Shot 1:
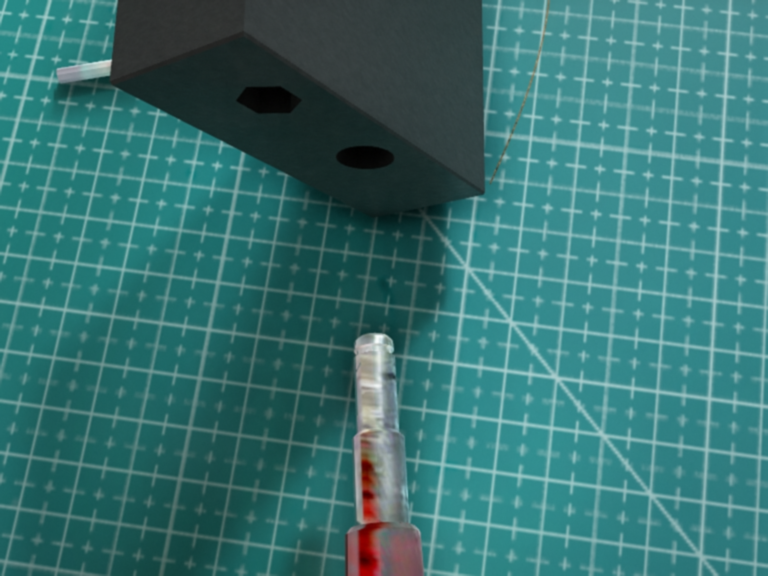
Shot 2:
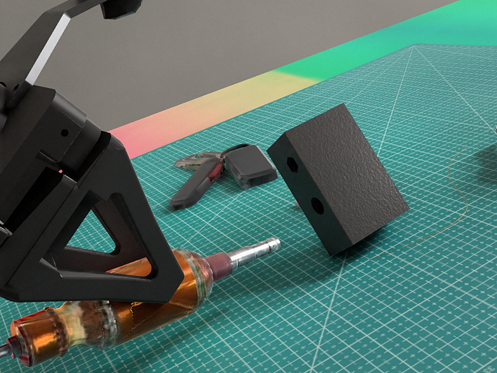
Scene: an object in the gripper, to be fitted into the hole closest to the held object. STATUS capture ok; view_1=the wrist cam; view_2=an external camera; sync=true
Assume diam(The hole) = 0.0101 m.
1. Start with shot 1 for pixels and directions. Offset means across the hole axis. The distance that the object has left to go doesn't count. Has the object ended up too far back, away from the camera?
Yes
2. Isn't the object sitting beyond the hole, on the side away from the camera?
Yes
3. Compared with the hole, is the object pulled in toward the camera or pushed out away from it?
Pushed out
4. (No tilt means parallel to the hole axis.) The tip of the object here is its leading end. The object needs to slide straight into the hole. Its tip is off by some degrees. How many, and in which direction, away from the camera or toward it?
11 degrees, away from the camera.
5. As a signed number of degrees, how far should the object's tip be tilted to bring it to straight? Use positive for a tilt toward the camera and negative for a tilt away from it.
+11°
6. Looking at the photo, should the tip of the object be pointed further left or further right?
It should be pointed further right.
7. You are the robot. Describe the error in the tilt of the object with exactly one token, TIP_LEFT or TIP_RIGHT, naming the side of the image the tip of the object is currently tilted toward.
TIP_LEFT
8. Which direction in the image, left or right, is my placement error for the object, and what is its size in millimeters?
Right, 2.0 mm
